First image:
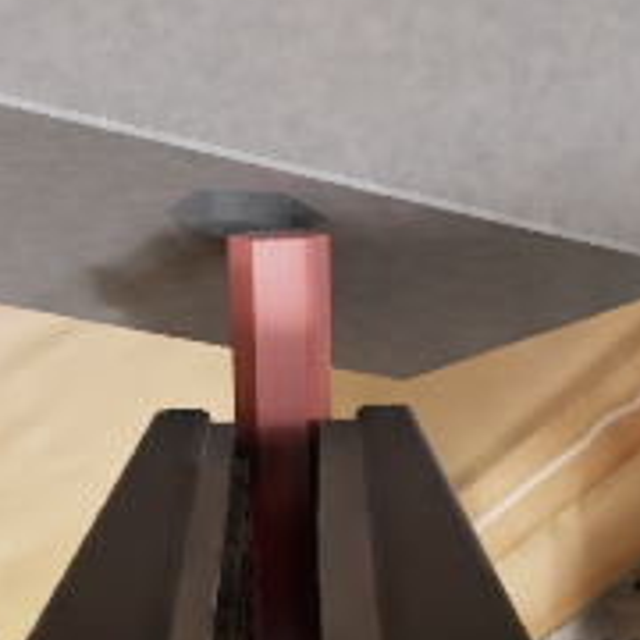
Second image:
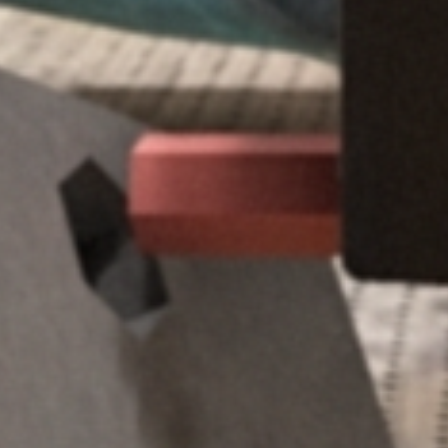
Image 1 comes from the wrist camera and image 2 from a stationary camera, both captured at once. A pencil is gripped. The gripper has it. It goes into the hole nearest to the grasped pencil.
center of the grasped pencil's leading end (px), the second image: (141, 194)
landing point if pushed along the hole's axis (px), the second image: (113, 206)
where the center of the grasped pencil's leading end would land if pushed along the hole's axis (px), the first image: (280, 209)
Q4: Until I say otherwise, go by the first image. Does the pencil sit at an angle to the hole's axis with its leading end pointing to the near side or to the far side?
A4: near side
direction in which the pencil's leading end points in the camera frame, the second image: [-0.96, 0.02, 0.27]
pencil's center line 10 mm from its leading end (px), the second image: (301, 195)
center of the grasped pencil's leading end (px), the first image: (278, 235)
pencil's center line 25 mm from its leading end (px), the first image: (285, 551)
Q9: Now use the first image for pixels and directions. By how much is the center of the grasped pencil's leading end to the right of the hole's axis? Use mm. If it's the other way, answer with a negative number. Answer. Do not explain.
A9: 3
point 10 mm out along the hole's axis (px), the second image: (256, 185)
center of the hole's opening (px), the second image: (115, 246)
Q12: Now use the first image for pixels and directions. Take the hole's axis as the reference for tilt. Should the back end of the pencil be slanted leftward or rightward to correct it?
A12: It should be slanted leftward.
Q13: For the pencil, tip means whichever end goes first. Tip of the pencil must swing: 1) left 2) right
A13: 2
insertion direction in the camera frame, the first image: [0.06, -0.99, 0.16]
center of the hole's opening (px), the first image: (246, 215)
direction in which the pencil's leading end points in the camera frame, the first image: [-0.04, -0.96, -0.27]
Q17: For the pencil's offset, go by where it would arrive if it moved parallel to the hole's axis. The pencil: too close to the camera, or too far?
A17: Too close
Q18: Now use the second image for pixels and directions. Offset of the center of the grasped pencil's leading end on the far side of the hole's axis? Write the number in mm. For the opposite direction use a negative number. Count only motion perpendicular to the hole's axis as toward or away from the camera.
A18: 2
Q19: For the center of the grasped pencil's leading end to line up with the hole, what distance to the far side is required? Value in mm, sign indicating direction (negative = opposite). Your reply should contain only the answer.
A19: -2
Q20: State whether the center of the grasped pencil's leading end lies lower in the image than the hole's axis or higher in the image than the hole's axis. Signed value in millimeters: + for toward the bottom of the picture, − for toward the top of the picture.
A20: -2
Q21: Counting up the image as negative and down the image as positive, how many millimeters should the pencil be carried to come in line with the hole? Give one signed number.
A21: +2 mm
